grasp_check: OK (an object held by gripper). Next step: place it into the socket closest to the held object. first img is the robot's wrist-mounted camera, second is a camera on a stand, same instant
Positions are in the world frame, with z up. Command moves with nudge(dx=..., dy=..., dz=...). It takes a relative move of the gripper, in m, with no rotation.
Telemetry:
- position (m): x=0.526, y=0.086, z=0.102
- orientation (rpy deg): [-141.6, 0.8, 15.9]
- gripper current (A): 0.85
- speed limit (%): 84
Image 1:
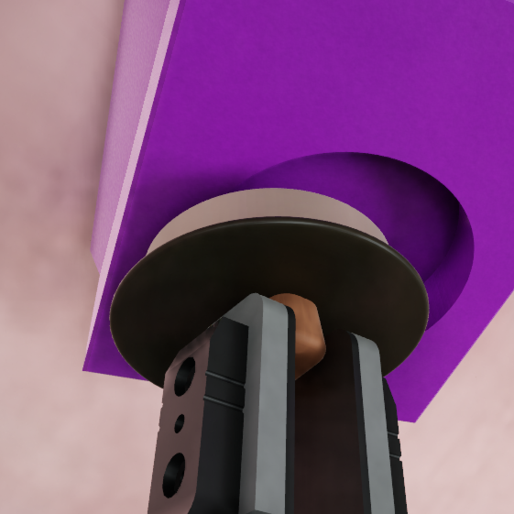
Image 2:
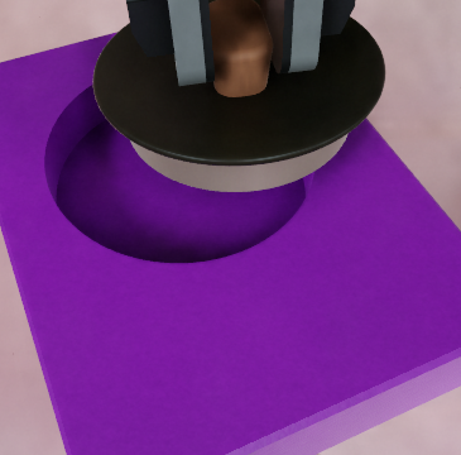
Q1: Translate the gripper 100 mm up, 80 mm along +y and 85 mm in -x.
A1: nudge(dx=-0.085, dy=0.080, dz=0.100)
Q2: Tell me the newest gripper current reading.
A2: 0.85 A
